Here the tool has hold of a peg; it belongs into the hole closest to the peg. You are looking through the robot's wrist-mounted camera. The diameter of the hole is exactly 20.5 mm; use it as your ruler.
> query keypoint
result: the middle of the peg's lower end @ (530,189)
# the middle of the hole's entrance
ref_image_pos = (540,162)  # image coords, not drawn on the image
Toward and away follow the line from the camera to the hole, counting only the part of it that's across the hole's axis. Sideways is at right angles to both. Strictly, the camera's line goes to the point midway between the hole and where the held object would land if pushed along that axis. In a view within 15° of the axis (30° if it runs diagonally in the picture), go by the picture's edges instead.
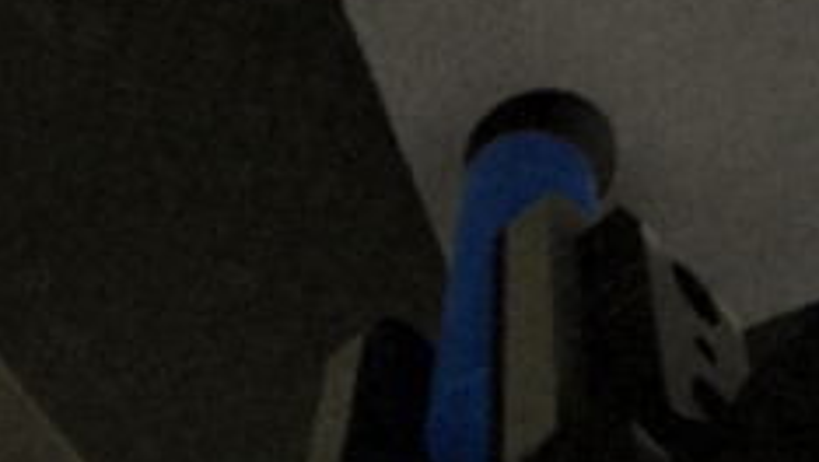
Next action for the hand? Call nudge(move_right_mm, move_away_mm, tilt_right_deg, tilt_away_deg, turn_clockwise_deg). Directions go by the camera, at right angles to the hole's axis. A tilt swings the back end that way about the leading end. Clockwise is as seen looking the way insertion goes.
nudge(2.6, 3.0, 12, 5, 0)
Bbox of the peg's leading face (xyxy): [464, 128, 596, 246]
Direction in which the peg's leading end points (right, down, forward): [0.05, -0.48, 0.87]
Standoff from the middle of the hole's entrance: 10.3 mm
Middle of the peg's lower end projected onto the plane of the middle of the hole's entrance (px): (513,152)
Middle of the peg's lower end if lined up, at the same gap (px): (558,199)
